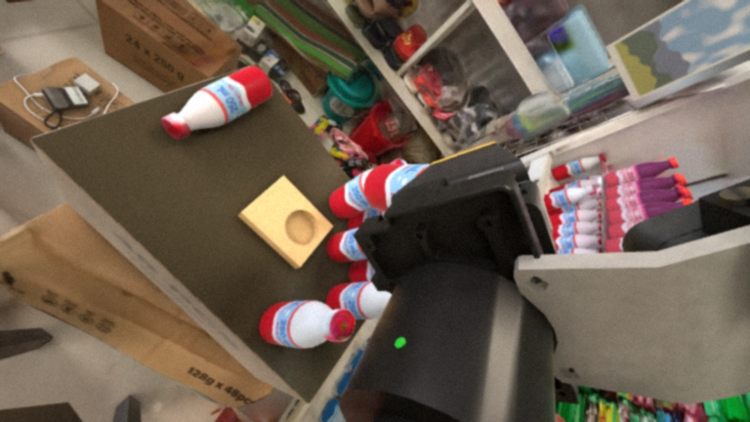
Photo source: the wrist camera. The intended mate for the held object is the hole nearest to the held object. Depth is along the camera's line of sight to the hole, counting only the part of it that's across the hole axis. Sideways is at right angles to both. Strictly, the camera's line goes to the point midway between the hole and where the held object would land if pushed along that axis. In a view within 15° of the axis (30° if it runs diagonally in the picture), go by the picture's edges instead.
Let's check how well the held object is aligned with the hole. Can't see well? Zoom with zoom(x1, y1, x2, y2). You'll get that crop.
zoom(240, 120, 440, 320)
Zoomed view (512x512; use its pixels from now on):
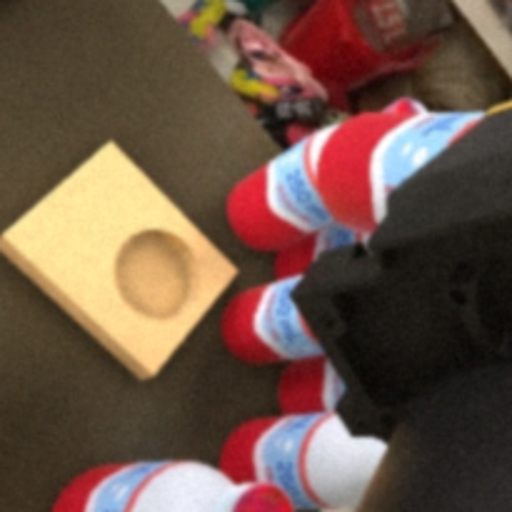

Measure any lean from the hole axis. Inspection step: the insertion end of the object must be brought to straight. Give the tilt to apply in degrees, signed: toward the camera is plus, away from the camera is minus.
21.9°

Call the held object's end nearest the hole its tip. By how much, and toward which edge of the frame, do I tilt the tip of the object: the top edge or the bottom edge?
16.7° toward the bottom edge

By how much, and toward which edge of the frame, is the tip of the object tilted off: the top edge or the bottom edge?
16.7° toward the top edge

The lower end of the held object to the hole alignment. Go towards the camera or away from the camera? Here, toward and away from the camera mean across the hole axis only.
towards

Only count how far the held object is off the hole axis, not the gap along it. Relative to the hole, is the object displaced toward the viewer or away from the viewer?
Away from the viewer

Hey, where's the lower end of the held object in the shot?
(365, 171)

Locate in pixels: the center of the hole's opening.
(158, 273)

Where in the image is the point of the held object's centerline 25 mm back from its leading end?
(398, 176)

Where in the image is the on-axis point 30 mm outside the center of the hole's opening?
(184, 258)

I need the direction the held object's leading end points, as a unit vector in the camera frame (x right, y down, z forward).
[-0.45, -0.14, 0.88]

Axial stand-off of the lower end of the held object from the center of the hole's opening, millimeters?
Can't tell exactly at this size: roughly 124 to 164 mm. A closer look would help.

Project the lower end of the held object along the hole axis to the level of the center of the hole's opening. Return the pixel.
(197, 263)
